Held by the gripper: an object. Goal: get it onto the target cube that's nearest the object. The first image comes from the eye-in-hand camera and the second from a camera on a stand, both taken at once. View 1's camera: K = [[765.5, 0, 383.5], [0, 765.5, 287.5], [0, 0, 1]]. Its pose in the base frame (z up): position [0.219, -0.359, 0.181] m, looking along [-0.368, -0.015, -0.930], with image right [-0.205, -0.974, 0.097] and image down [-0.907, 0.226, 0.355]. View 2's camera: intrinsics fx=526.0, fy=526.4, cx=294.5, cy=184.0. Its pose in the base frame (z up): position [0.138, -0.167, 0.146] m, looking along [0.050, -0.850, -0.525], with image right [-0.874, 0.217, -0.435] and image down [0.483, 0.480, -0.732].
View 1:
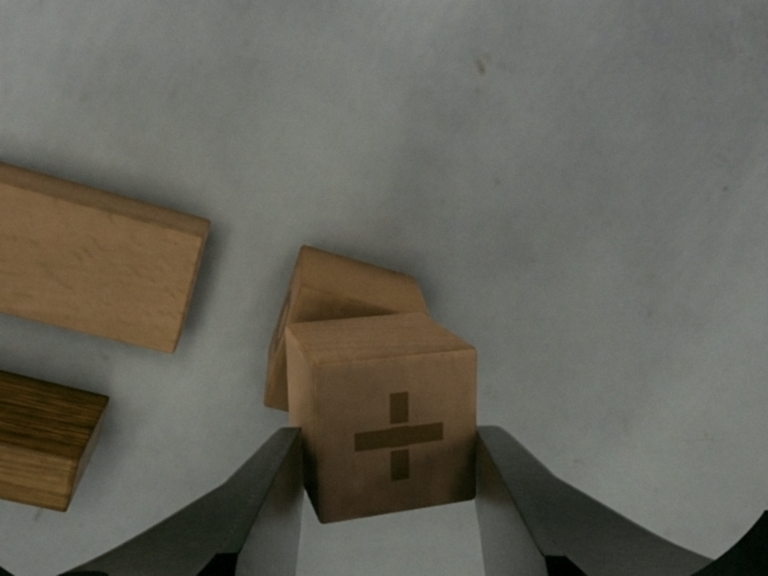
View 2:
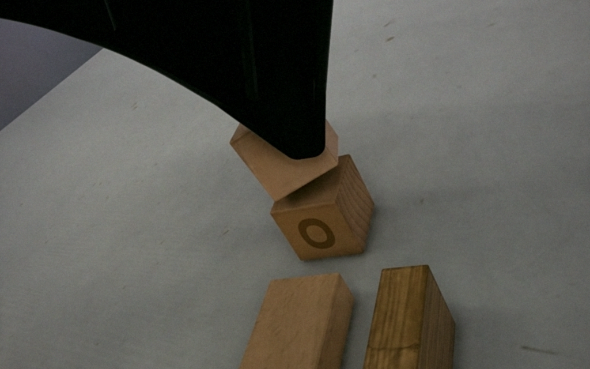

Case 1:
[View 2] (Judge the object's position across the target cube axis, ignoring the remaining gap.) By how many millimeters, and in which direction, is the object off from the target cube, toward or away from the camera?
1.2 mm away from the camera
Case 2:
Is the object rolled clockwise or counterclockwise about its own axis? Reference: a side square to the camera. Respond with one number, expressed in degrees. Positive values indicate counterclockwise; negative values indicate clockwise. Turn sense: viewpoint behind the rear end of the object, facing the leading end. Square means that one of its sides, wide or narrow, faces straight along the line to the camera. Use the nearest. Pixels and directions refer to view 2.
-16
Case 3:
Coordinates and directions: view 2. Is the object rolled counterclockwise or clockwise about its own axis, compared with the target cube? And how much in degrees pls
counterclockwise, 18°
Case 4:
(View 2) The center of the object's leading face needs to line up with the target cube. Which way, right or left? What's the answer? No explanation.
left
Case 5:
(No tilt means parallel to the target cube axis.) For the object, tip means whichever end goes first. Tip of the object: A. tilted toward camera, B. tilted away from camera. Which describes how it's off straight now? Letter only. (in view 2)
A
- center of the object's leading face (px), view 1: (356, 384)
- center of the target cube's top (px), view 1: (347, 365)
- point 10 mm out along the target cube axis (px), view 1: (350, 387)
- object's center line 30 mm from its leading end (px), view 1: (399, 436)
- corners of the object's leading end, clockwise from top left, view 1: (284, 323), (422, 311), (423, 440), (290, 459)
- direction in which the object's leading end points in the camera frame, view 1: [-0.29, -0.19, 0.94]
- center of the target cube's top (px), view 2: (309, 182)
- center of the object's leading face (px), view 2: (308, 168)
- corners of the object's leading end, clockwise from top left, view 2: (282, 171), (339, 137), (339, 165), (274, 203)
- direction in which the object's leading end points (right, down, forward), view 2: [0.57, 0.76, 0.31]
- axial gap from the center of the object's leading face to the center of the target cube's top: 5.3 mm
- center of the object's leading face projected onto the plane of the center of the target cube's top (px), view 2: (313, 178)
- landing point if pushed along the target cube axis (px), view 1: (355, 373)
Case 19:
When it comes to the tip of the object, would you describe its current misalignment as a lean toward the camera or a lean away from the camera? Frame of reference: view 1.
Away
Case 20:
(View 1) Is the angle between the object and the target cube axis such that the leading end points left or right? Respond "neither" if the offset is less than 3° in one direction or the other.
left
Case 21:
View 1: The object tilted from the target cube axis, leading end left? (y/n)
yes
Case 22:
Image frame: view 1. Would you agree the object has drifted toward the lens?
No
